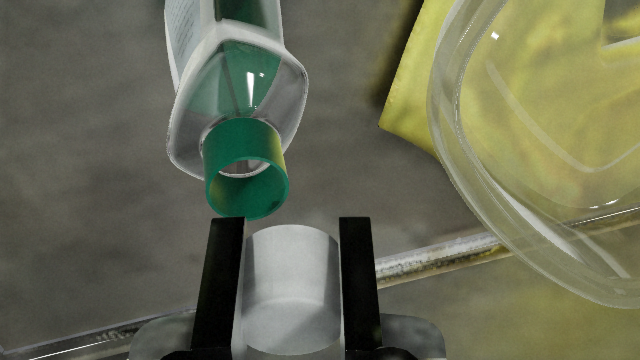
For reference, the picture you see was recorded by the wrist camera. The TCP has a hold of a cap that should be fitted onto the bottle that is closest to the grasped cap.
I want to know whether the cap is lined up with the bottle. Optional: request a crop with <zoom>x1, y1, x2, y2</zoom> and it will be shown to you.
<zoom>100, 100, 360, 360</zoom>
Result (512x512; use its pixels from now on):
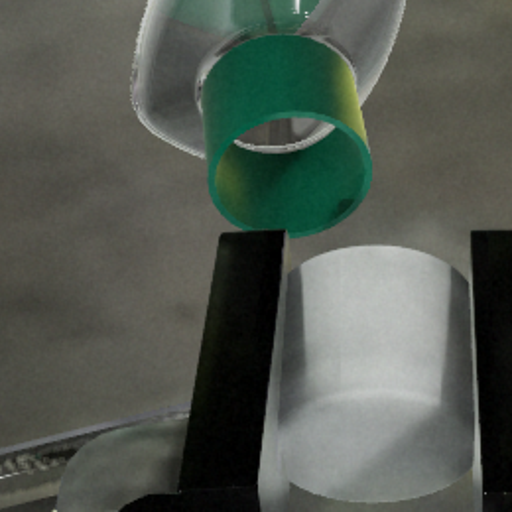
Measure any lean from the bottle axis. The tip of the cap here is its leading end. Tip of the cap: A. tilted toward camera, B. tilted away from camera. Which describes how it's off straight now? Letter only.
A
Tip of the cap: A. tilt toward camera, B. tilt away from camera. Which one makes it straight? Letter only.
B
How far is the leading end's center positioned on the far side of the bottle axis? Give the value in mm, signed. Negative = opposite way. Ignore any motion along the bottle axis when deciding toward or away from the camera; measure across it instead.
+3
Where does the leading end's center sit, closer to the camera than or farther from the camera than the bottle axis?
farther
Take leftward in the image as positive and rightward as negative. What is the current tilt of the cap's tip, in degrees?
-8°
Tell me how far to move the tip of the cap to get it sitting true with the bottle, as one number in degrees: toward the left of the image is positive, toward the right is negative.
8°
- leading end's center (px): (373, 306)
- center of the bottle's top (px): (290, 177)
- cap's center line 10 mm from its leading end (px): (374, 382)
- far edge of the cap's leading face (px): (384, 362)
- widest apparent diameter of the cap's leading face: 203 px
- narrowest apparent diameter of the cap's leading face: 119 px
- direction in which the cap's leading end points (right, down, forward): [-0.03, -0.75, 0.66]
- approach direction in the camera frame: [-0.17, -0.62, 0.76]
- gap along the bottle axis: 22 mm
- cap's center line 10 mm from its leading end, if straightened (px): (386, 371)
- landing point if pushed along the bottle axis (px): (349, 183)
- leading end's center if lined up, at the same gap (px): (309, 301)
